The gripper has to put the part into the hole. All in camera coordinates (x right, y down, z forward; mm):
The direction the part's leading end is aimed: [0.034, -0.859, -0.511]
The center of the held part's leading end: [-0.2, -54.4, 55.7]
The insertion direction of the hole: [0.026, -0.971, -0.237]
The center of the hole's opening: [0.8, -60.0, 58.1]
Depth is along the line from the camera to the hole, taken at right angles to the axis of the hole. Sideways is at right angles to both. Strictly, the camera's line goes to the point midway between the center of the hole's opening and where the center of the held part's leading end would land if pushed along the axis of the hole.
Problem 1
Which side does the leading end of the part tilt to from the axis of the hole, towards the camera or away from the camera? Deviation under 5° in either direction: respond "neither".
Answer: Towards
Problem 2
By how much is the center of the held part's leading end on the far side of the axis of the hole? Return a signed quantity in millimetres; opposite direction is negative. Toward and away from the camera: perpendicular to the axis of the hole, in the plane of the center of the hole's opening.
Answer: -3.7
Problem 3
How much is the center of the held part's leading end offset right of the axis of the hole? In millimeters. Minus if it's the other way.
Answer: -0.8
